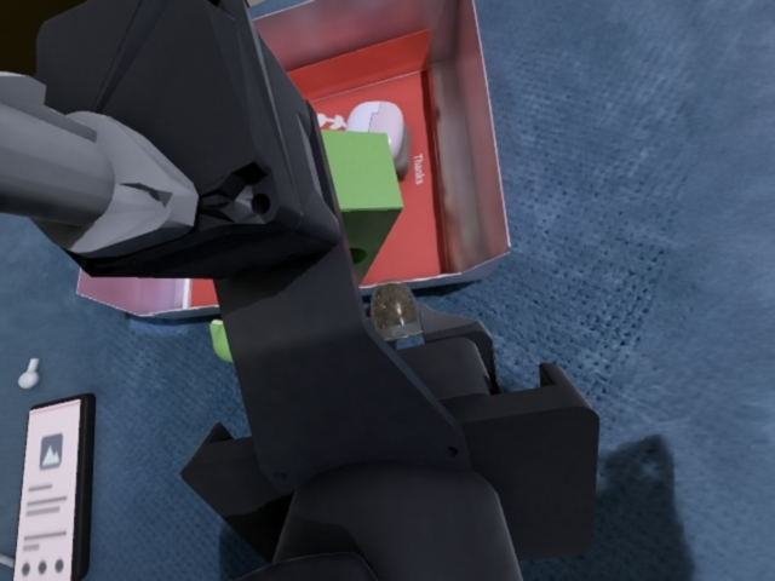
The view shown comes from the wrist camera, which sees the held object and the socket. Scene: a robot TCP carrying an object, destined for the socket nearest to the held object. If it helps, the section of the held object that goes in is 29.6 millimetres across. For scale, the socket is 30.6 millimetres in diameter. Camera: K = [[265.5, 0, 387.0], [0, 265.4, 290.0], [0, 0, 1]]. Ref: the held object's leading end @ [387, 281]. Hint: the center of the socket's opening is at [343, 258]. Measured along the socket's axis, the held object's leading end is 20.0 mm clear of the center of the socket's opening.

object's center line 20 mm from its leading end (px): [395, 313]
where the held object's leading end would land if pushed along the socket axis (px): [381, 250]
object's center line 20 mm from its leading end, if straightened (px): [394, 313]
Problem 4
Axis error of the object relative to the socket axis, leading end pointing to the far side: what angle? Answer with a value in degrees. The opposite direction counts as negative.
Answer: -6
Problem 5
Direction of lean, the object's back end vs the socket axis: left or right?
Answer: right
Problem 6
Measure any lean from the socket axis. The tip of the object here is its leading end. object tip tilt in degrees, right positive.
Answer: -2
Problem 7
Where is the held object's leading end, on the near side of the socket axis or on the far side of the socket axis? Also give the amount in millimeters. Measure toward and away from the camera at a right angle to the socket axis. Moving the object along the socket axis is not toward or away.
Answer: 1.5 mm to the near side
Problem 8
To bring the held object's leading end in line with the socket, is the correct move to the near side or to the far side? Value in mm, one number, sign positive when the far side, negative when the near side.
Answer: 1.5
